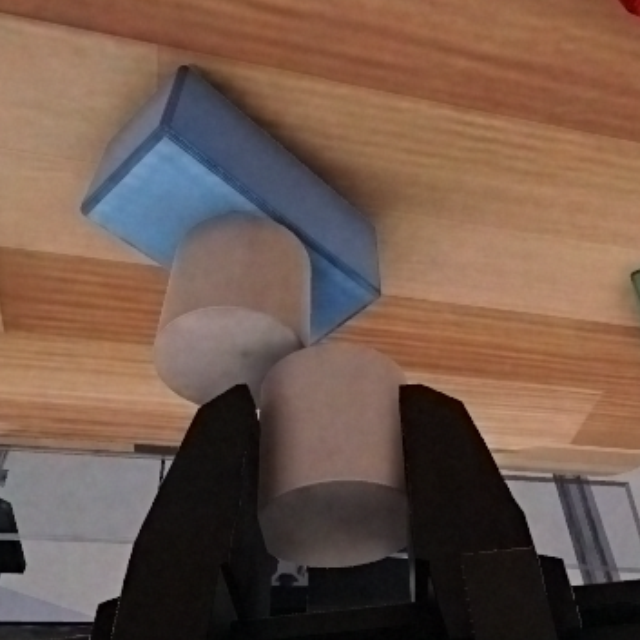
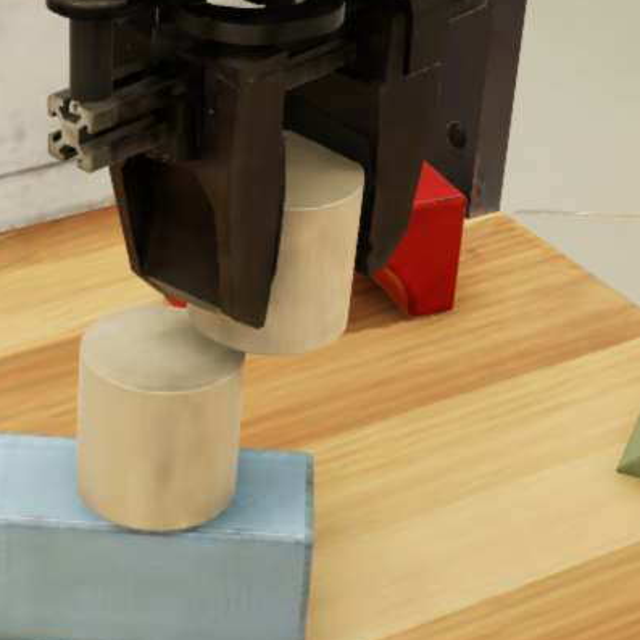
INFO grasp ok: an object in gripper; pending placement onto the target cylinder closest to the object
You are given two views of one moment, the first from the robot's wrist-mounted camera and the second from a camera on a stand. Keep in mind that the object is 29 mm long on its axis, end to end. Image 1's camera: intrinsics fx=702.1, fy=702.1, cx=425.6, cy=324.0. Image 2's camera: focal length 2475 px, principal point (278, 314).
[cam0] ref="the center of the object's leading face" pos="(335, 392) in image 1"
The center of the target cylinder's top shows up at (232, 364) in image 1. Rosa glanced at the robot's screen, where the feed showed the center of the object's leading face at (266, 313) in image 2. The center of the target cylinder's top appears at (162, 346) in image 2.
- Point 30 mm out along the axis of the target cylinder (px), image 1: (215, 503)
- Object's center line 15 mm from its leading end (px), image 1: (337, 456)
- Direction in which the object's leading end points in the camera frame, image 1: [-0.11, -0.70, 0.70]
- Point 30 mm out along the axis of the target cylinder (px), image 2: (171, 193)
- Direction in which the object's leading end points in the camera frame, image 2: [-0.09, 0.85, 0.52]
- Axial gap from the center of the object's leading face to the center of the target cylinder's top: 2 mm
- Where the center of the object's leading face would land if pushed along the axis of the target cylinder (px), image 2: (266, 325)
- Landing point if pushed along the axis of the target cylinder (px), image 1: (335, 382)
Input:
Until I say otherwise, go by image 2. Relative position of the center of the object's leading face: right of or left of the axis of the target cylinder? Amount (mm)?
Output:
18 mm right
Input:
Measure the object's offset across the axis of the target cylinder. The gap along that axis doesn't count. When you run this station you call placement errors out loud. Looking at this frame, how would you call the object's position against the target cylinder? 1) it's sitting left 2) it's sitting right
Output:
2
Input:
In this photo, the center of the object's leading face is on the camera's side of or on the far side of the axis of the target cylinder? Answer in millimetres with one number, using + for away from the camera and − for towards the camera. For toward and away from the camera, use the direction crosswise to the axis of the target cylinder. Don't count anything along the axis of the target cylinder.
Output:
+9
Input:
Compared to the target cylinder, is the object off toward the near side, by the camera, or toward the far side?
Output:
Toward the far side, 9 mm.
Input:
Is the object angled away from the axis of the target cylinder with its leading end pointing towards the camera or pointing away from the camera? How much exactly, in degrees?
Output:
1 degree away
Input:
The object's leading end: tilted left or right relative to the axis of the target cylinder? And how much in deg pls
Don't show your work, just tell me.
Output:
1 degree left
